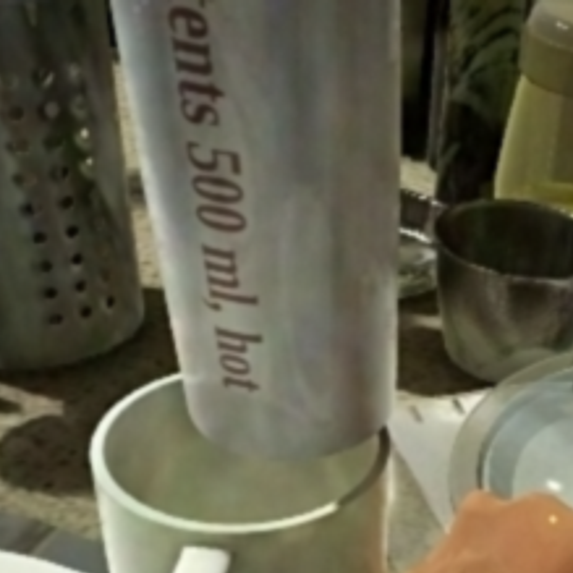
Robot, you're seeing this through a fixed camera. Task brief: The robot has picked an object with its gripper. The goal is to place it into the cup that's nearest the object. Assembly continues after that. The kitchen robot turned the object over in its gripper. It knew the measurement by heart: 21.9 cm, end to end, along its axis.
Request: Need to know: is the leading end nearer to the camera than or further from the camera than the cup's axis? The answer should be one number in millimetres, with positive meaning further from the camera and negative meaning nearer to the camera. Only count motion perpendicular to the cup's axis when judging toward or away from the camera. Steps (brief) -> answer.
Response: Leading end at (294, 396), cup at (246, 438)
Gap along the axis ≈ 3.3 mm
Pushed straight in, it lands at (294, 404)
Its miss has a component of 33.2 px further from the camera
Scale that way ≈ 1.71 px/mm
Offset = 33.2 / 1.71 = 19.4 mm
Answer: 19.4

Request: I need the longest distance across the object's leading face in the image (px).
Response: 207 px

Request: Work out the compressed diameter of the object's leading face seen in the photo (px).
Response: 120 px

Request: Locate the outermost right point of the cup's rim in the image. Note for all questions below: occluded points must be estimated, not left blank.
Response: (378, 434)

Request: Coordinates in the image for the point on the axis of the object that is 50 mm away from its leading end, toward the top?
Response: (284, 271)

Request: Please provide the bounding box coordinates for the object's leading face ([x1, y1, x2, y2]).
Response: [188, 340, 395, 461]

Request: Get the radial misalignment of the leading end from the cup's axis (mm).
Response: 25.1 mm
